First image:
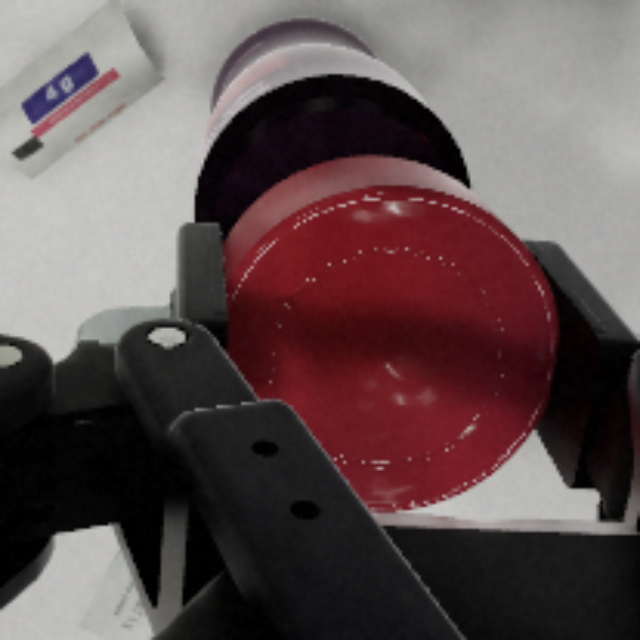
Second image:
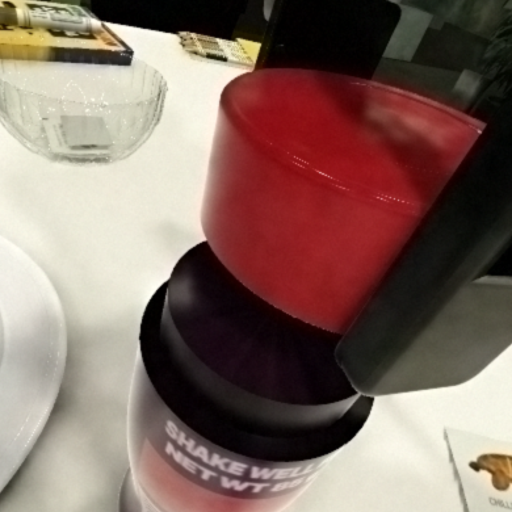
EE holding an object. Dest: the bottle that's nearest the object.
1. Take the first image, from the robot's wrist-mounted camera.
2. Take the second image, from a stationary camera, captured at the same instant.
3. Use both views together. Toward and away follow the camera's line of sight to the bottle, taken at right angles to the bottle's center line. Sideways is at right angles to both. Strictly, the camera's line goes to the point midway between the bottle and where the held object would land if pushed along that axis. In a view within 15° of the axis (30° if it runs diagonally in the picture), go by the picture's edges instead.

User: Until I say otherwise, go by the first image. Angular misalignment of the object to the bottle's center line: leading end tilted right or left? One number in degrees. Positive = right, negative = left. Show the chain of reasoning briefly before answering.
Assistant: Leading end at (364, 309)
20 mm back along its center line: (385, 358)
If it were straight, that would be at (381, 364)
The difference has a component of 5.9 px right
At about 7.23 px/mm, that's 5.9 / 7.23 = 0.8 mm
Its back end leans asin(0.8 / 20) = 2° that way, so its leading end points left
So: -2

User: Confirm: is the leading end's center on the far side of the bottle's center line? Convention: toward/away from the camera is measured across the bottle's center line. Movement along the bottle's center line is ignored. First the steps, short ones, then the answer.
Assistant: The first image: leading end at (364, 309), bottle at (338, 232)
The second image: leading end at (337, 234), bottle at (278, 303)
Let g be the gap along the axis, d the offset away from the first image's camera, and s the offset to the right in the first image
s ≈ 0.2 mm
In the first image it looks 12.8 mm out along the axis: 0.33 g + 0.95 d = 12.8
In the second image it looks 15.6 mm out along the axis: 0.74 g + 0.58 d + 0.33 s = 15.6
Solving: g = 14.3 mm, d = 8.5 mm
So: yes

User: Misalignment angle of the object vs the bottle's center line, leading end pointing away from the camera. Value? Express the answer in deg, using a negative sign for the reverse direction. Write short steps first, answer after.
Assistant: If it were straight, the object would be seen about 23° from end-on
It's seen about 22° from end-on
Its back end leans 23 - 22 = 1° towards the camera, so its leading end points away from the camera
So: 1
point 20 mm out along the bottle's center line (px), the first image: (351, 273)
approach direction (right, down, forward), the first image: [0.03, -0.29, 0.96]
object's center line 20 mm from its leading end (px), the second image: (387, 123)
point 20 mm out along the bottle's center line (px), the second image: (319, 217)
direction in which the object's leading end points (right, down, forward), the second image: [-0.18, 0.73, 0.66]
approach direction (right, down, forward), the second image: [-0.23, 0.71, 0.66]
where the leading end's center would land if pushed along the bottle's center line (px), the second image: (308, 289)
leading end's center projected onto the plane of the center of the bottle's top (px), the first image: (354, 277)
